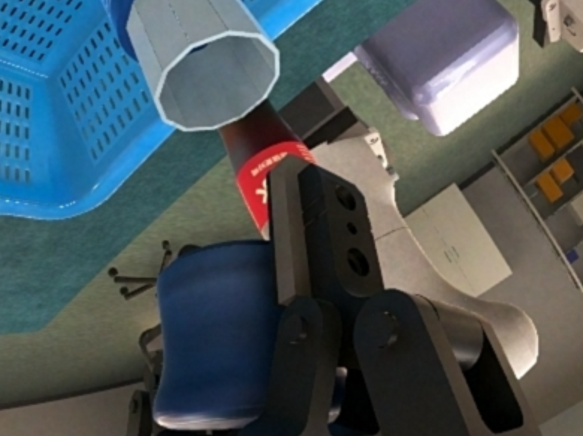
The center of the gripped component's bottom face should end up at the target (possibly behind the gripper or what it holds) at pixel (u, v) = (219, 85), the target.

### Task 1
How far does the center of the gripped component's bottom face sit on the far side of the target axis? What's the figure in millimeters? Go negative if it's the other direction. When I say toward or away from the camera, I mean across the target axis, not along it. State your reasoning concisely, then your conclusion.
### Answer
Leading end at (241, 276), target at (219, 85)
Gap along the axis ≈ 48.1 mm
Pushed straight on, it lands at (180, 141)
Its miss has a component of 33.1 px away from the camera
Scale that way ≈ 2.04 px/mm
Offset = 33.1 / 2.04 = 16.2 mm
Answer: 16.2
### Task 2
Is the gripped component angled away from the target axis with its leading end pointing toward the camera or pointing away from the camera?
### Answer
away
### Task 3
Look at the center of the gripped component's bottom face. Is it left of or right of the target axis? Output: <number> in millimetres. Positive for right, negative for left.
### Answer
-18.0
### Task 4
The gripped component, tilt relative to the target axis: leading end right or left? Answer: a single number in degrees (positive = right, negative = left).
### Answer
17
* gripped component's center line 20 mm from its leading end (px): (248, 349)
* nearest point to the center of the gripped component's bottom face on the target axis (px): (297, 227)
